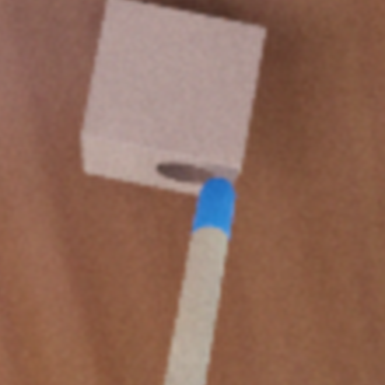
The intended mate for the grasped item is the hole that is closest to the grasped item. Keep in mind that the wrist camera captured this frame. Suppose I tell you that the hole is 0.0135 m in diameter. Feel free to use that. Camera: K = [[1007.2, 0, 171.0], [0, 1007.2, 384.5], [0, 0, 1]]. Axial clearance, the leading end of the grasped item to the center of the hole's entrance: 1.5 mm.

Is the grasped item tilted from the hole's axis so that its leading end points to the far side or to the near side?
Far side

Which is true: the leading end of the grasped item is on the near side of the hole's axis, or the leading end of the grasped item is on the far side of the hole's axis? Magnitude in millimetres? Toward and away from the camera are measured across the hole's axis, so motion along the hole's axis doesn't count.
Can't tell exactly from this view: somewhere between 6.0 mm to the near side and 5.0 mm to the far side. A closer look or another angle would help.
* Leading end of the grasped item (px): [218, 186]
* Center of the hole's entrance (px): [185, 173]
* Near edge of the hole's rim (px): [186, 163]
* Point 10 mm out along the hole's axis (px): [177, 217]
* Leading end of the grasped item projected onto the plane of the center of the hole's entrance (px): [220, 180]
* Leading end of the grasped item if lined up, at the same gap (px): [184, 179]
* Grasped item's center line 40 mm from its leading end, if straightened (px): [187, 364]
